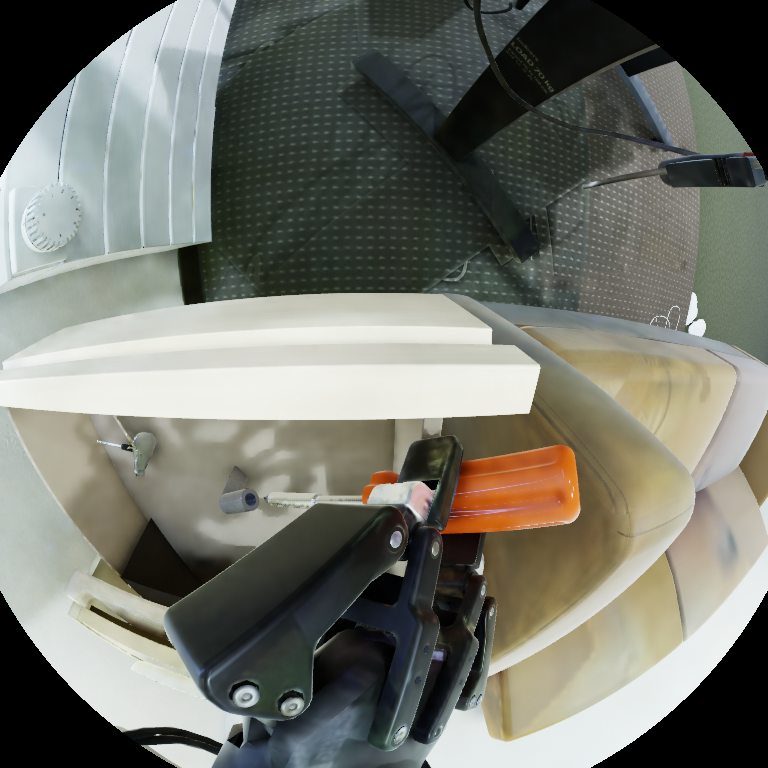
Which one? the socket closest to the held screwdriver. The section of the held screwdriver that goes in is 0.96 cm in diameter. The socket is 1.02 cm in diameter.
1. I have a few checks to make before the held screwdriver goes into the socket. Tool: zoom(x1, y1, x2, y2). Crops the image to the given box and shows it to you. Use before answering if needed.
zoom(220, 460, 320, 560)
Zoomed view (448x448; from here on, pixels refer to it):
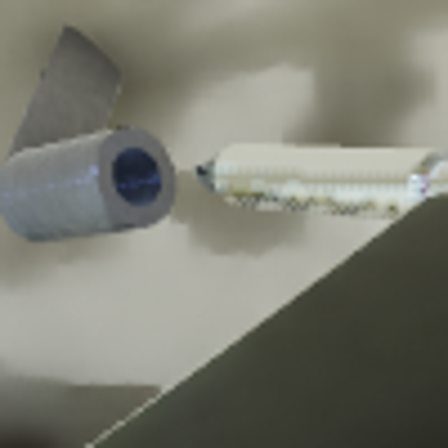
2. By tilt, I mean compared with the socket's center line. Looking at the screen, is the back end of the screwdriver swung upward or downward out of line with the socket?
downward
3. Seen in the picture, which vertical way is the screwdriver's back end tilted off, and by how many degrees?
Down, 8.2°
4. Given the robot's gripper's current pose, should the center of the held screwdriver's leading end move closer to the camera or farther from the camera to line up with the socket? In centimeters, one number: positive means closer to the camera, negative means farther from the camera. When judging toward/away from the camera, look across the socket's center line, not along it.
-0.12
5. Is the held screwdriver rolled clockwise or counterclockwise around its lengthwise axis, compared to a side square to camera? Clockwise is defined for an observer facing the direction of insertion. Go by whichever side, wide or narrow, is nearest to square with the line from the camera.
counterclockwise
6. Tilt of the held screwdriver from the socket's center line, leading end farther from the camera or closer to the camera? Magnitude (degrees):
9.7° farther
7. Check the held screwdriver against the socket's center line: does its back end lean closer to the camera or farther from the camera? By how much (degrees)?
9.7° closer
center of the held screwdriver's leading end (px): [196, 171]
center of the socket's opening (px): [137, 177]
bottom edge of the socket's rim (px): [144, 206]
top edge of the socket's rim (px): [129, 147]
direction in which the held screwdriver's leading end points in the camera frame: [-0.80, 0.24, 0.55]
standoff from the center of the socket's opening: 1.74 cm
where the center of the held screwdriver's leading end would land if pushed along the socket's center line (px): [133, 184]
